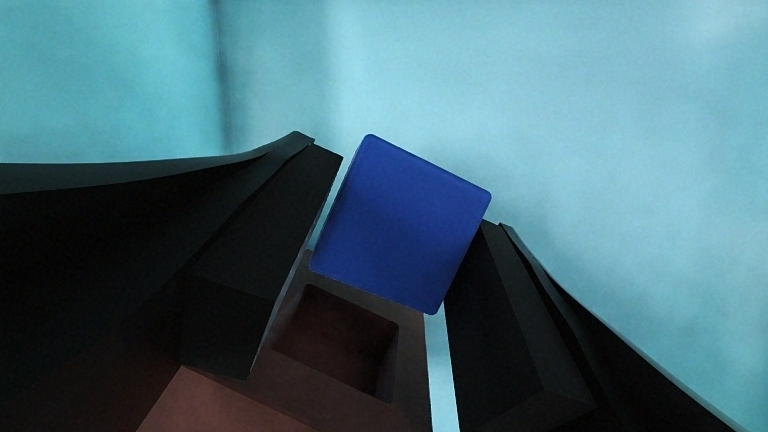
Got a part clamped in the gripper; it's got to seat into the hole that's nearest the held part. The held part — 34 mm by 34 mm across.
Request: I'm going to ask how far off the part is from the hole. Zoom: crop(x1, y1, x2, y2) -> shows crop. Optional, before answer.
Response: crop(110, 32, 510, 432)
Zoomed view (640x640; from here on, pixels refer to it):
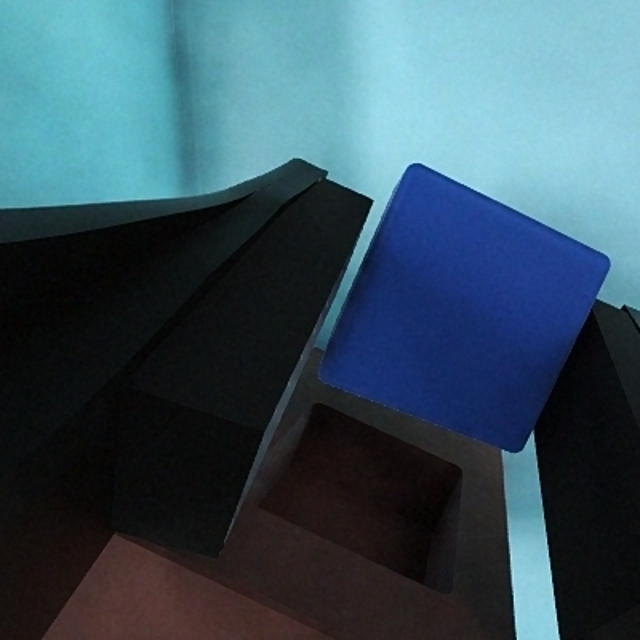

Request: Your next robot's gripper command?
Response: Swing the part's back end 6° toward the camera, pivoting on its leading end. Twist it 13° clockwise, as seen from its back end. Then guide it straight in.

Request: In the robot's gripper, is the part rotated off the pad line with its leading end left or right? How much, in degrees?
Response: Left, 1°

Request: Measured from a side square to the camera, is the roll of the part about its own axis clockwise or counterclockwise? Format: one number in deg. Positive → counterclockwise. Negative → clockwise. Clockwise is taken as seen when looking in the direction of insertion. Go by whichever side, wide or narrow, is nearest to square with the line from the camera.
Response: 13
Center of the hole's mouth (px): (369, 478)
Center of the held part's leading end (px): (412, 384)
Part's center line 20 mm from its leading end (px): (457, 285)
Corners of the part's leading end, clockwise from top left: (332, 329), (473, 386), (522, 460), (312, 382)
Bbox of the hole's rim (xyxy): [228, 400, 463, 598]
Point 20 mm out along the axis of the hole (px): (410, 388)
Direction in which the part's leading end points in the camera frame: [-0.41, 0.91, 0.07]
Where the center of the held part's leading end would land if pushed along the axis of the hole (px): (370, 478)
